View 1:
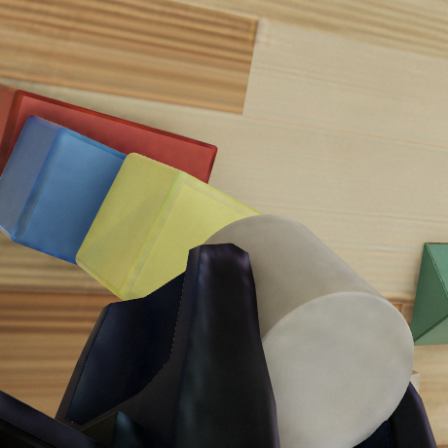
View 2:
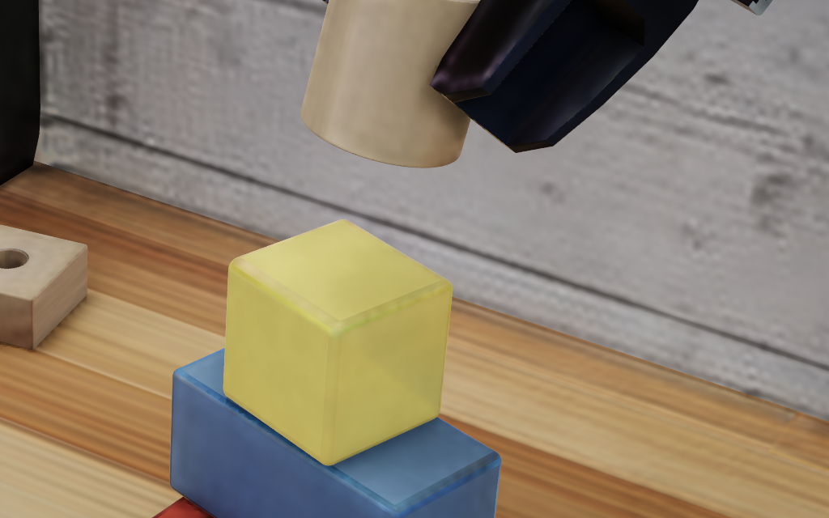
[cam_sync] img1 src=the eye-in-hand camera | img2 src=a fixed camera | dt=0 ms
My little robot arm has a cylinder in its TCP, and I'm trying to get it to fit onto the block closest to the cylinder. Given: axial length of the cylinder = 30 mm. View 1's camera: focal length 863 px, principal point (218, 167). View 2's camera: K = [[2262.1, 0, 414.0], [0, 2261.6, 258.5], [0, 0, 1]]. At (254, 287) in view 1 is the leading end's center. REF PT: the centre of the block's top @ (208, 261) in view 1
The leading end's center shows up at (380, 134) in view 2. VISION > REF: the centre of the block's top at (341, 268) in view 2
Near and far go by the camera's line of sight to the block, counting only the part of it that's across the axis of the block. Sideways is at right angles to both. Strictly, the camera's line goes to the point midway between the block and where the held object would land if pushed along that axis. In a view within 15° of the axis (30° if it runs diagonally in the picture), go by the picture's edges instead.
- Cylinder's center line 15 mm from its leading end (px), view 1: (289, 329)
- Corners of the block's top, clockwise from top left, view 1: (182, 171), (289, 228), (231, 345), (118, 298)
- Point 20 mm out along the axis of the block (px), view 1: (256, 289)
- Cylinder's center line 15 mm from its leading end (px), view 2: (402, 52)
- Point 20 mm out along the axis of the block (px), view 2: (348, 169)
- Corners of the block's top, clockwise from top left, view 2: (226, 257), (345, 214), (456, 280), (336, 328)
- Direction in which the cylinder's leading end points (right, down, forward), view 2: [-0.25, 0.89, 0.38]
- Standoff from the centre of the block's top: 30.3 mm
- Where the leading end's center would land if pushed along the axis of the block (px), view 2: (368, 287)
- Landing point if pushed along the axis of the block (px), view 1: (179, 245)

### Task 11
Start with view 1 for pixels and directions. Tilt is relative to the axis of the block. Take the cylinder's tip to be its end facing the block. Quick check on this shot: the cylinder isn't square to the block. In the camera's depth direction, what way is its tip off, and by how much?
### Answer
Away from the camera, 2°

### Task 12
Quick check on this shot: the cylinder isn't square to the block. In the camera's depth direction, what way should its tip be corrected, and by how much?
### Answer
Toward the camera, 2°

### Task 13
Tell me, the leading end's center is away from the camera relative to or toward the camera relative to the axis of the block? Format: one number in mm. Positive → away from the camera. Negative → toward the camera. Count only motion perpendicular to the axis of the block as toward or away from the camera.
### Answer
-7.9

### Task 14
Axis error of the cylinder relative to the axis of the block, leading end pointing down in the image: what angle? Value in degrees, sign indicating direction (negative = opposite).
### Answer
-12

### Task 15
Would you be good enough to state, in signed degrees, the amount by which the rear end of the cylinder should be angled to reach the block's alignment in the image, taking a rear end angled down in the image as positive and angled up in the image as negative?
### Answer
-12°

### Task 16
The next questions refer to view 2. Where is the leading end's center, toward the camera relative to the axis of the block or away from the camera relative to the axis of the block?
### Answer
Toward

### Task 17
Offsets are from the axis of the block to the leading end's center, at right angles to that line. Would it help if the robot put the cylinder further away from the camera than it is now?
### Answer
Yes
